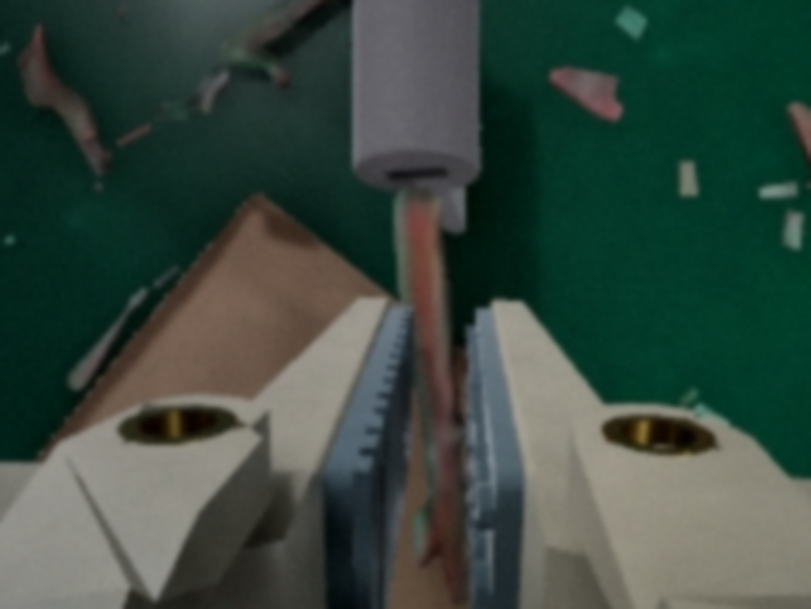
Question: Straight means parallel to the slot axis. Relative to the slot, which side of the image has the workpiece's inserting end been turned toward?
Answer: Left
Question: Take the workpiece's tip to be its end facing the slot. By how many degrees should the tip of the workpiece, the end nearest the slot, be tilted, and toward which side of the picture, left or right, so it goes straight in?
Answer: 6° to the right
